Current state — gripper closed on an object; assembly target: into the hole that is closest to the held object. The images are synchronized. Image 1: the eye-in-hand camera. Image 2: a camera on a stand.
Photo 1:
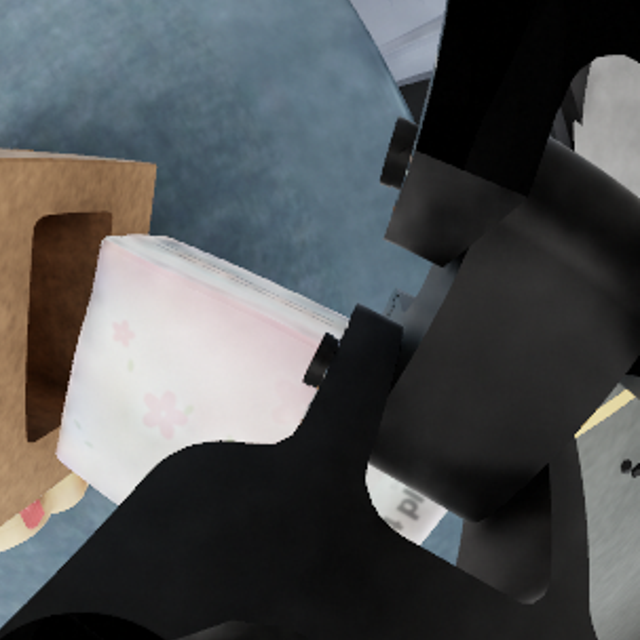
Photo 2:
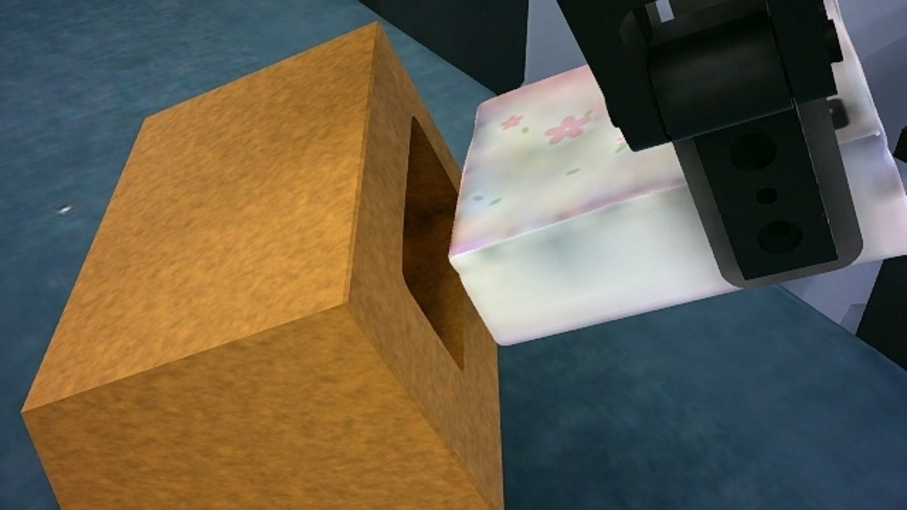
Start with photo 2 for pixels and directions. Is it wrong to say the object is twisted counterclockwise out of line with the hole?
Yes
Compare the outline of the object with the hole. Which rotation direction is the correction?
Counterclockwise
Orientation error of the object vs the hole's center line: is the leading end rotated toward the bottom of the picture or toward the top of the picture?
Up
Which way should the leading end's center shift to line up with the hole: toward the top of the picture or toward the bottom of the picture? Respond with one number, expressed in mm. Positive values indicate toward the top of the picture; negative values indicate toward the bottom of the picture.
0
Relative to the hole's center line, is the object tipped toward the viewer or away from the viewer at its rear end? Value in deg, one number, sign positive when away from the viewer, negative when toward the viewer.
-7
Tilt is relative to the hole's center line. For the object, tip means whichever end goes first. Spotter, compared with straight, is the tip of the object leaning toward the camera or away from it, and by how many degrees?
Away from the camera, 7°
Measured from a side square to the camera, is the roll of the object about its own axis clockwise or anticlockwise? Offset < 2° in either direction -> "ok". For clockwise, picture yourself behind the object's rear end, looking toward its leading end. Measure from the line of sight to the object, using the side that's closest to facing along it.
Anticlockwise
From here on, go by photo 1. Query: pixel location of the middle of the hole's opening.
(68, 329)
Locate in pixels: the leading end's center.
(103, 345)
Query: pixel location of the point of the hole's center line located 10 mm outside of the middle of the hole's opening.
(102, 343)
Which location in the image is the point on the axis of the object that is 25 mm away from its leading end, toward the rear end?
(201, 401)
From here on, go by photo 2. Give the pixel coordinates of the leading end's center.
(482, 216)
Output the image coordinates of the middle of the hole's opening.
(435, 233)
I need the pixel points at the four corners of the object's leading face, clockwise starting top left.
(473, 100), (518, 184), (493, 350), (436, 258)
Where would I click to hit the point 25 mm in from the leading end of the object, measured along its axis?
(601, 181)
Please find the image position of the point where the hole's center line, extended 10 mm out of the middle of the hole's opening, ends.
(481, 217)
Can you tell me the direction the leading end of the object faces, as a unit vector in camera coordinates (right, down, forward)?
[-0.89, 0.25, 0.38]
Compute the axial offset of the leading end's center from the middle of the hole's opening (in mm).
10 mm
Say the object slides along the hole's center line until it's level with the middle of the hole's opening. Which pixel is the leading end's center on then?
(435, 233)
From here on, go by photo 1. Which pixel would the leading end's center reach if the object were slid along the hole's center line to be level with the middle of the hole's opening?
(67, 330)
